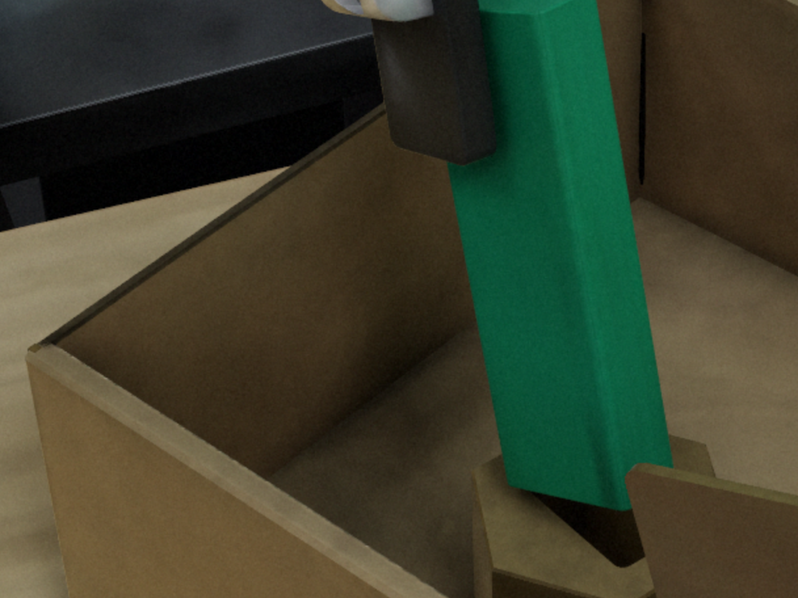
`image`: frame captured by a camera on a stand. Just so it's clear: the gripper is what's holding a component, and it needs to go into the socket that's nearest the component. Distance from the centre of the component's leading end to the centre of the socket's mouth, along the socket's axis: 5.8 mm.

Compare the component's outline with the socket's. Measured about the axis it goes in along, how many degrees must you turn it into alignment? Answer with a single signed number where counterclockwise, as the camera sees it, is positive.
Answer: -11 degrees
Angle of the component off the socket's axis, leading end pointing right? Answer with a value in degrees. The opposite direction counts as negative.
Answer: 10
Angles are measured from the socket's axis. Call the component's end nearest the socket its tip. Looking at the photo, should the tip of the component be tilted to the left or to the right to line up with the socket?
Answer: To the left.
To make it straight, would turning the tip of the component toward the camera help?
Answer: No
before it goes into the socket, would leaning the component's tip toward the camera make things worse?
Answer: yes
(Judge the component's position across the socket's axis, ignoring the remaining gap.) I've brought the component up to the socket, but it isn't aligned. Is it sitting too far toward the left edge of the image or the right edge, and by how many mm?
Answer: The left edge, 1.9 mm
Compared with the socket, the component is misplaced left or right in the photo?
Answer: Left
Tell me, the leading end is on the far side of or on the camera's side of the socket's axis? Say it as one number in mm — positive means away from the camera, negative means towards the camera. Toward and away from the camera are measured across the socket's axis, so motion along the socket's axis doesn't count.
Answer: -0.3
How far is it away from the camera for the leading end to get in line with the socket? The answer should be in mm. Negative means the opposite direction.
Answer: 0.3
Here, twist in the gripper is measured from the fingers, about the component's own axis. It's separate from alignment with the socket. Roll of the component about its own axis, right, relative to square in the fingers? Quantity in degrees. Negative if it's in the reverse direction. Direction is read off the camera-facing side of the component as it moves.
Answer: 10
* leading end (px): [590, 481]
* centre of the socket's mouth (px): [601, 504]
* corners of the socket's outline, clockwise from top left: [515, 479], [582, 440], [689, 529], [621, 571]
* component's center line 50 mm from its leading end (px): [543, 219]
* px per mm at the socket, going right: 5.6
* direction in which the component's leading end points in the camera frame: [0.19, 0.92, 0.35]
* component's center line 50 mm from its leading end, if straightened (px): [594, 267]
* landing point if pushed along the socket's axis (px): [590, 504]
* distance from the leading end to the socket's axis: 2.0 mm
